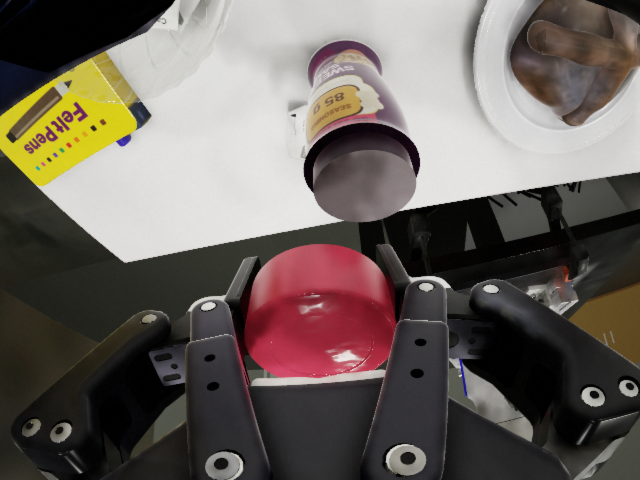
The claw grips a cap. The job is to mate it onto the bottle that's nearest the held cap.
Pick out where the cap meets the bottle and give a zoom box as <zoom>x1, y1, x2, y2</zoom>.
<zoom>110, 0, 500, 390</zoom>
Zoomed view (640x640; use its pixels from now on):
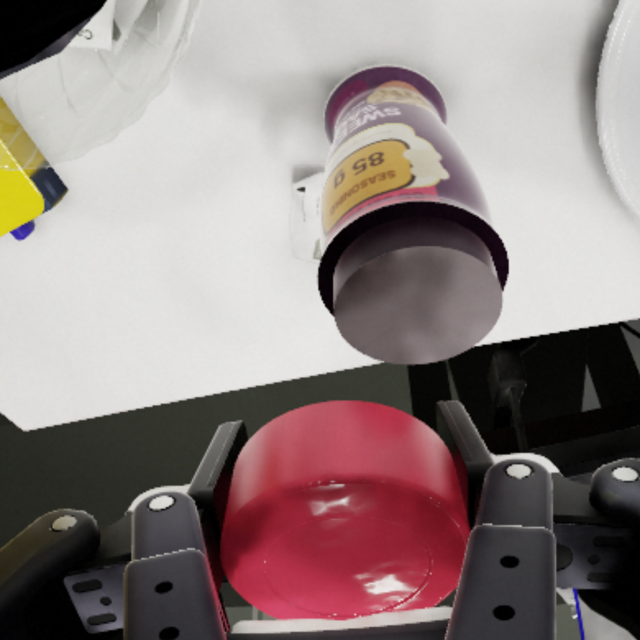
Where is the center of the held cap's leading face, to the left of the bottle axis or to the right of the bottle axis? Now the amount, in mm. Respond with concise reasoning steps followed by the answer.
Leading end at (344, 491), bottle at (419, 312)
Gap along the axis ≈ 41.0 mm
Pushed straight on, it lands at (341, 347)
Its miss has a component of 80.9 px to the left
Scale that way ≈ 3.94 px/mm
Offset = 80.9 / 3.94 = 20.5 mm
Final answer: 20.5 mm left
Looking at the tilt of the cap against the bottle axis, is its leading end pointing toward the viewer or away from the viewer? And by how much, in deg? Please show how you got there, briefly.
If it were straight, the cap would be seen about 66° from end-on
It's seen about 44° from end-on
Its tail end leans 66 - 44 = 22° toward the viewer, so its leading end points away from the viewer
Final answer: 22° away
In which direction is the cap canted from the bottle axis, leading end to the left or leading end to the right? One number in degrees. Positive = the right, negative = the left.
-2
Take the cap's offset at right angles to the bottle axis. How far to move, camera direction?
11.3 mm toward the camera.
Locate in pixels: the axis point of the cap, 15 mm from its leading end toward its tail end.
(346, 543)
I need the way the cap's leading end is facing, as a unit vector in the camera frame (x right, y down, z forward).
[-0.02, -0.55, 0.83]
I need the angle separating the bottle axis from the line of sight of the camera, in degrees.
47
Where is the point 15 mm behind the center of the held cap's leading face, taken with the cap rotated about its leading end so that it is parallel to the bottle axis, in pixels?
(346, 556)
